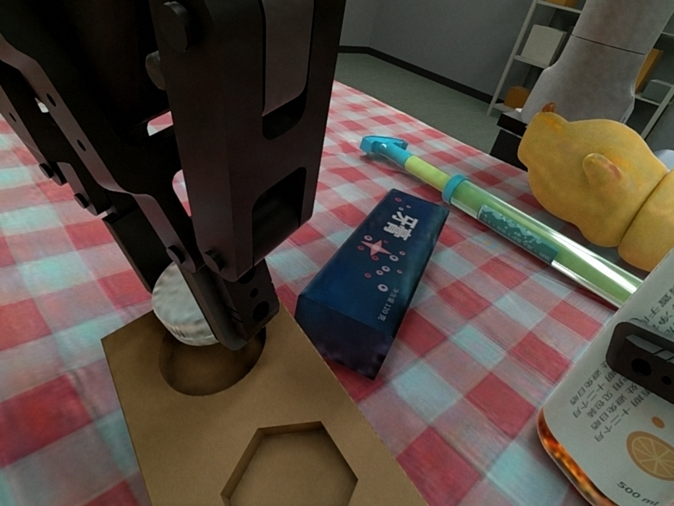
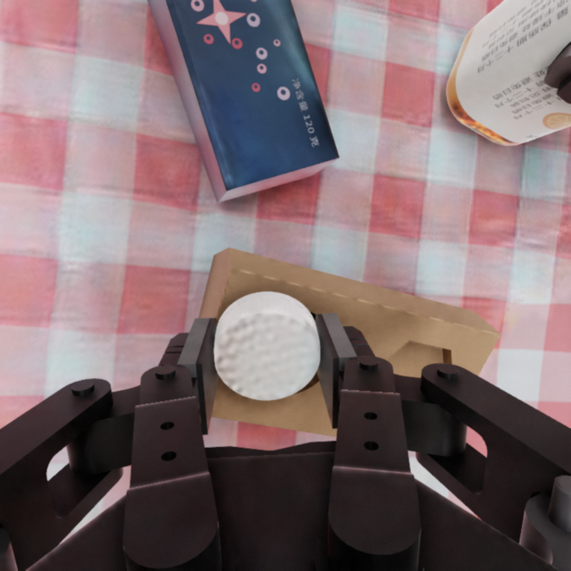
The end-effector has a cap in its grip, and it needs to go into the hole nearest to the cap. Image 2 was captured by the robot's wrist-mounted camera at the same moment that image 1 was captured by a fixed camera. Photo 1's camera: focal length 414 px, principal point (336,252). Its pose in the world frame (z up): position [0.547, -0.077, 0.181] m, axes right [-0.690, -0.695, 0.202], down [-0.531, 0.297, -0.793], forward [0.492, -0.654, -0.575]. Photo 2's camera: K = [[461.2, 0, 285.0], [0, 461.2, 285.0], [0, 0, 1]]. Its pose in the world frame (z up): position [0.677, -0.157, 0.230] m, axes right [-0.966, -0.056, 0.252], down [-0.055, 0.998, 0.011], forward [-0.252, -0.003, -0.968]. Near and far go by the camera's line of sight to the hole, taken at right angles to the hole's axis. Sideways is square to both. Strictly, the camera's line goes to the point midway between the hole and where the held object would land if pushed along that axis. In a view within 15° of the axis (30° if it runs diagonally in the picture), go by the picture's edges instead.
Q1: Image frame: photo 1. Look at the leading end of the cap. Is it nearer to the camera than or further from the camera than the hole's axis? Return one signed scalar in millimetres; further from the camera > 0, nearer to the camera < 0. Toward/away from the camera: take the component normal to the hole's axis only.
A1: 9.8
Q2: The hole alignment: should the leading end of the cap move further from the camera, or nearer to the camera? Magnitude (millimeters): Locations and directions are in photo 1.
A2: Nearer, 9.8 mm
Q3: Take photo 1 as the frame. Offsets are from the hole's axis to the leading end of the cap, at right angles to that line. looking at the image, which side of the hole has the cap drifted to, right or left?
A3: right
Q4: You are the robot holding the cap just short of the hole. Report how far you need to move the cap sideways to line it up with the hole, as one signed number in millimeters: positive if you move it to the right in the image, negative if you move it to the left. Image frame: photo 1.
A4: -8.6 mm
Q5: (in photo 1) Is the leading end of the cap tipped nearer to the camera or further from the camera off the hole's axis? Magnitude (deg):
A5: Nearer, 5°
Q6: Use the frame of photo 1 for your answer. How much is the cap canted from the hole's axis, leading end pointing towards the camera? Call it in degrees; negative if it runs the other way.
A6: 5
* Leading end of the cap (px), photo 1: (216,302)
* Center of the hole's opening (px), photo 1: (212,342)
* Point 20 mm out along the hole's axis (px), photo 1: (189,311)
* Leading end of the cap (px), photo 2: (266,337)
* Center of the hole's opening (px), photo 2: (285,353)
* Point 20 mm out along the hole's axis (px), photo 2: (294,385)
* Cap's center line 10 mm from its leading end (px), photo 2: (267,352)
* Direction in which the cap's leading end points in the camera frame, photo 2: [-0.06, -0.41, 0.91]
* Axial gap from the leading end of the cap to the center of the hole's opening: 5.3 mm
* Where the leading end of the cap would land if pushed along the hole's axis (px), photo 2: (265,329)
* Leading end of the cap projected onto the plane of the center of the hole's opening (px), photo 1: (221,310)
